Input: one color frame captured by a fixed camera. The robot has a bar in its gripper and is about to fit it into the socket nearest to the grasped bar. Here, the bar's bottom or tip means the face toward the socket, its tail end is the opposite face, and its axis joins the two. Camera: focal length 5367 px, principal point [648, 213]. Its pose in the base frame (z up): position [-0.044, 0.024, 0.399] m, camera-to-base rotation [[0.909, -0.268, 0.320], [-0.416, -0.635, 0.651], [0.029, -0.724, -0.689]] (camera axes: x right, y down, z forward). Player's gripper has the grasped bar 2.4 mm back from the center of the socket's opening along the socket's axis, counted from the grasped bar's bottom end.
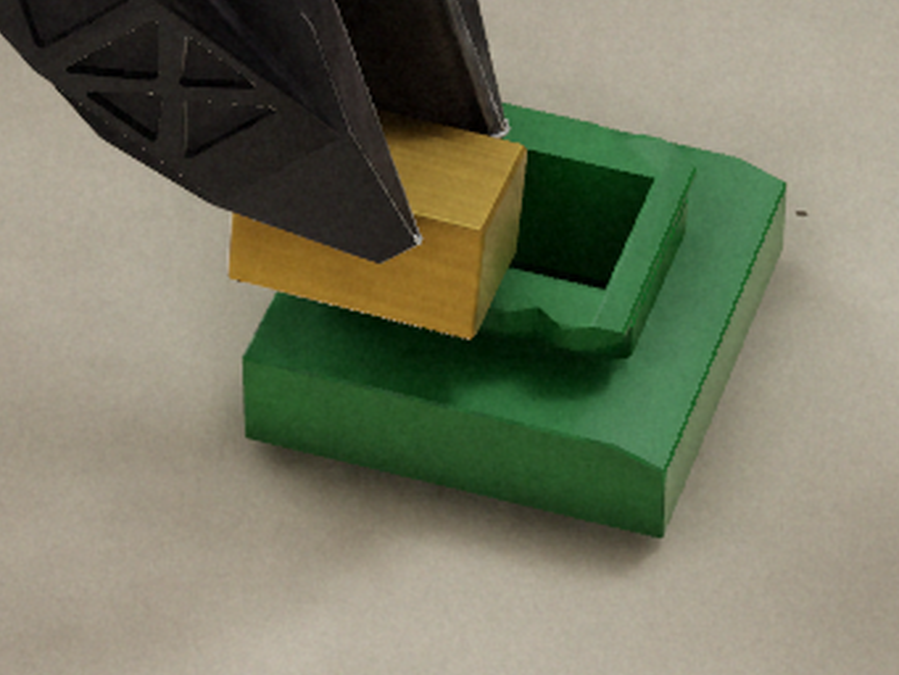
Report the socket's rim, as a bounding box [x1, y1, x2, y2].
[346, 119, 656, 291]
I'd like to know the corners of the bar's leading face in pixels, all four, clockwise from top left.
[273, 192], [517, 253], [472, 345], [223, 282]
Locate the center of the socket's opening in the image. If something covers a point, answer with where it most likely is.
[502, 204]
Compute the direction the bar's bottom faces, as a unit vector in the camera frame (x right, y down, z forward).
[-0.10, 0.79, 0.61]
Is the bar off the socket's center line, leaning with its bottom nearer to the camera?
Yes
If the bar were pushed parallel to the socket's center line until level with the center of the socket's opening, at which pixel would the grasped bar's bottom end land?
[371, 284]
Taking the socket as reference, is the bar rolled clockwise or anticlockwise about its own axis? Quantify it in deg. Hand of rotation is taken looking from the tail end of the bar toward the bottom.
Anticlockwise, 1°
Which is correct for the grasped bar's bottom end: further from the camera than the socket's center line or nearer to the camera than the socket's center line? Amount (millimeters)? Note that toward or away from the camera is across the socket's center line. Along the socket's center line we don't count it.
Nearer, 12 mm
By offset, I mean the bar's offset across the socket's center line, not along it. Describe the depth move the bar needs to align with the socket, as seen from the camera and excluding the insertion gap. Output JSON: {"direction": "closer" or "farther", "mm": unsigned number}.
{"direction": "farther", "mm": 12}
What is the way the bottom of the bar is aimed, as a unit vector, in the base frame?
[-0.11, -0.06, -0.99]
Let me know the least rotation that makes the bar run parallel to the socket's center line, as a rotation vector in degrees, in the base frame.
[4, -6, 0]
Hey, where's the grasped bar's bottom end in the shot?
[371, 267]
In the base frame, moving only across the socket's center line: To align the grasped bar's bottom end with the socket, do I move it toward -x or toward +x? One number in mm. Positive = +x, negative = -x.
17
